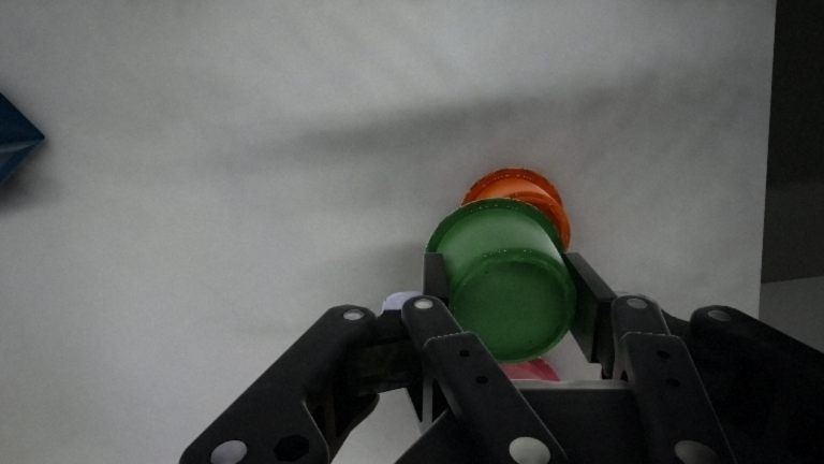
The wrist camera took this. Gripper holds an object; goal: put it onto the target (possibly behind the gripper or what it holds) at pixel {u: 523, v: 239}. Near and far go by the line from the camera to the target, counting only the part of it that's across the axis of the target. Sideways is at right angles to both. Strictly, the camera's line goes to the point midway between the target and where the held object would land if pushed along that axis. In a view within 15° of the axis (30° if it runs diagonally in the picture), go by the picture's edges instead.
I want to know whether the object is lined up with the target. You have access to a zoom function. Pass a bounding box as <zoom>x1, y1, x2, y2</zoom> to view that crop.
<zoom>300, 160, 580, 440</zoom>
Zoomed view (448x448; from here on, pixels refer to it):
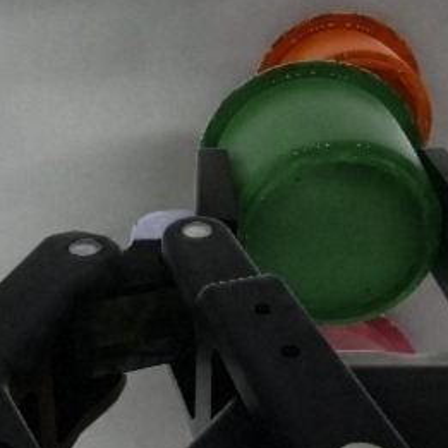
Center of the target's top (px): [357, 127]
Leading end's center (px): [308, 165]
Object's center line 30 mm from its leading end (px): [330, 227]
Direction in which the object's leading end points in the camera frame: [0.01, -0.37, 0.93]
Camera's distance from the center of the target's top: 20.5 cm
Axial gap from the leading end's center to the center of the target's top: 18.5 mm
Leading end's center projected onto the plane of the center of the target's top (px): [299, 140]
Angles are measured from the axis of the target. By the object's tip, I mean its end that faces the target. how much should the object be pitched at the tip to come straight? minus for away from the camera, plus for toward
-4.5°
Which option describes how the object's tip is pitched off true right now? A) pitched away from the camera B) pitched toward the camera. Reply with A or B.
B
